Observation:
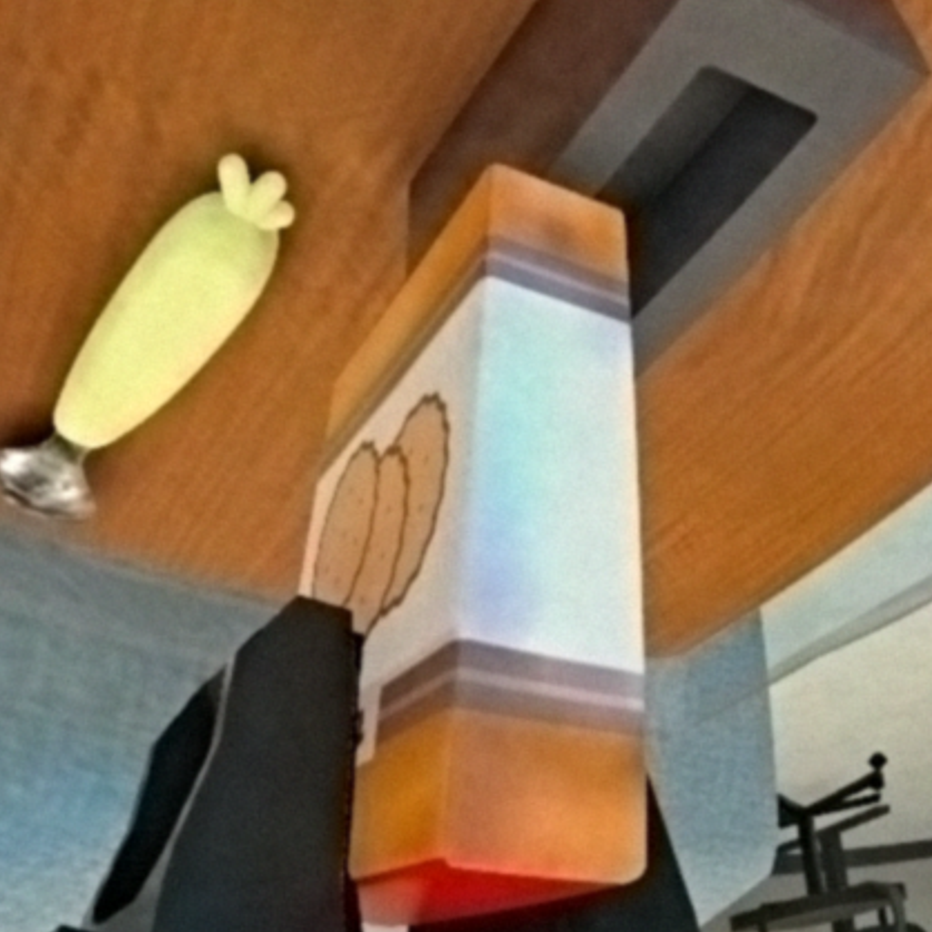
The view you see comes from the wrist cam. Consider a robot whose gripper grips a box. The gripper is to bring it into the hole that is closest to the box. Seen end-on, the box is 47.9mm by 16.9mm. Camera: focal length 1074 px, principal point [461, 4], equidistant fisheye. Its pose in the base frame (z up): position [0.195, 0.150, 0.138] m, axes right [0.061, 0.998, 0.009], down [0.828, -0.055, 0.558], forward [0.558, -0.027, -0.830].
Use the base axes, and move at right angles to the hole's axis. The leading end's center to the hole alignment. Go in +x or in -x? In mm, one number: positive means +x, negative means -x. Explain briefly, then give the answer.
Move right ≈ 24.4 mm, along [-0.07, 1.00, 0.00]
Move away from the camera ≈ 2.3 mm, along [1.00, 0.07, 0.00]
x: 24.4 × -0.07 + 2.3 × 1.0 = 0.6 mm
So: 0.6
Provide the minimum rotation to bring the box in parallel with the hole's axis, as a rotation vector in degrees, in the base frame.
[-4, 0, 0]
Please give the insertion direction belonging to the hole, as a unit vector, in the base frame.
[0.00, 0.00, -1.00]
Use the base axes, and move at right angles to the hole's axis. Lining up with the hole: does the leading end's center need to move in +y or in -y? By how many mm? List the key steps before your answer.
Move right ≈ 24.4 mm, along [-0.07, 1.00, 0.00]
Move away from the camera ≈ 2.3 mm, along [1.00, 0.07, 0.00]
y: 24.4 × 1.0 + 2.3 × 0.07 = 24.6 mm
So: +y, 24.6 mm
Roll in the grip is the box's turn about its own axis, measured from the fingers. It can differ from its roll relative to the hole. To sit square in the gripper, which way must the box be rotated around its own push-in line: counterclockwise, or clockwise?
It must be rotated clockwise, by 3 degrees.
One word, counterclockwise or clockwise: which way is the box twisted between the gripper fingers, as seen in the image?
counterclockwise
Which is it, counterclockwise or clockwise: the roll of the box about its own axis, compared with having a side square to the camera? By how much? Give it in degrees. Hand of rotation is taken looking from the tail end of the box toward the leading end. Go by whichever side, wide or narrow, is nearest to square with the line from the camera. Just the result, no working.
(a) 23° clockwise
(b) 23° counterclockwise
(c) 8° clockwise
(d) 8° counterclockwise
a
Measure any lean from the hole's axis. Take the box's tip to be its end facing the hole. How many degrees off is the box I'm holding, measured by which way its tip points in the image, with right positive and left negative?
4°
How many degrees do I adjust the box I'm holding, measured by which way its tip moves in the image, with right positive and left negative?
-4°
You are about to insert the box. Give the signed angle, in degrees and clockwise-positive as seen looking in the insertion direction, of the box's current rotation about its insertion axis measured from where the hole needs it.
-3°
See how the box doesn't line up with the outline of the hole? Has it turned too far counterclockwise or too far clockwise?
counterclockwise
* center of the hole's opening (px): [651, 221]
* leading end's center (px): [466, 302]
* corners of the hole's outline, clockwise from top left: [704, 61], [822, 116], [606, 344], [496, 309]
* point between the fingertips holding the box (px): [398, 695]
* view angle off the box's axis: 50°
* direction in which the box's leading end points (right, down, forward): [0.07, -0.56, 0.82]
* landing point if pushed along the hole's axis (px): [465, 230]
